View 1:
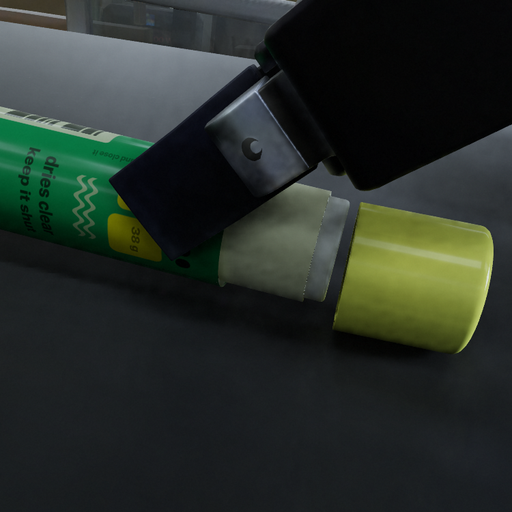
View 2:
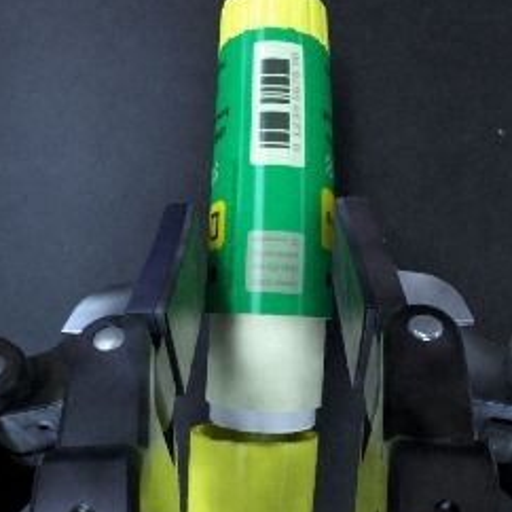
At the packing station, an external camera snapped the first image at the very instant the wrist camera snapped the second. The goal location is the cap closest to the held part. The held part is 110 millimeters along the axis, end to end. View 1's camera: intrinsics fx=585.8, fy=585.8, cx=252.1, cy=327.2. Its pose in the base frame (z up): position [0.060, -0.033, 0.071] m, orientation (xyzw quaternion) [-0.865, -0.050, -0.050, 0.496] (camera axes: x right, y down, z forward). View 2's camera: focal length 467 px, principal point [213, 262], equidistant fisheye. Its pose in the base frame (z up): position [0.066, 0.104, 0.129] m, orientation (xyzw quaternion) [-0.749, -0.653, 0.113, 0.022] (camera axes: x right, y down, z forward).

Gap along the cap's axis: 3 mm
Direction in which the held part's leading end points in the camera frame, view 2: [-0.05, 0.99, -0.14]
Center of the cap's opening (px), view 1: [346, 266]
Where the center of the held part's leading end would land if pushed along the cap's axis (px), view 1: [348, 254]
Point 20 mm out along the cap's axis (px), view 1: [264, 250]
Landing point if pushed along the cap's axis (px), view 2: [261, 434]
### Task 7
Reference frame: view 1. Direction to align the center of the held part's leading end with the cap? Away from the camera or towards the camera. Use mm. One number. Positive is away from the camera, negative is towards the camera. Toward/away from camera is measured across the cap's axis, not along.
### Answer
-1
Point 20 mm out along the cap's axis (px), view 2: [258, 350]
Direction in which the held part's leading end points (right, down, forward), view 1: [0.96, 0.26, -0.10]
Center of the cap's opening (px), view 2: [254, 432]
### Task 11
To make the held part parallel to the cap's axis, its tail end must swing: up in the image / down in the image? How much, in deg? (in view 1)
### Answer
Down, 3°
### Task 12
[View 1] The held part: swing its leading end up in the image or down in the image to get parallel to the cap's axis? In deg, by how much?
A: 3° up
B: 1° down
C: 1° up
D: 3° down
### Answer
A
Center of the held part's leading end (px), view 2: [262, 422]
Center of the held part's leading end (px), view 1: [337, 252]
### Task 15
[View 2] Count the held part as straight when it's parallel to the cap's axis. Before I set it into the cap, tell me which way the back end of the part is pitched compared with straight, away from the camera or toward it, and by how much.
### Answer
Toward the camera by 3°
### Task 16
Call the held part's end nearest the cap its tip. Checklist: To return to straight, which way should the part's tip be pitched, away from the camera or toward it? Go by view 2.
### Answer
The tip should be pitched 3° toward the camera.
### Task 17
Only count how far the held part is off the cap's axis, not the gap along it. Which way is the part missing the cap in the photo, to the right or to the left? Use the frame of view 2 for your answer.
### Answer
It's missing it to the right.
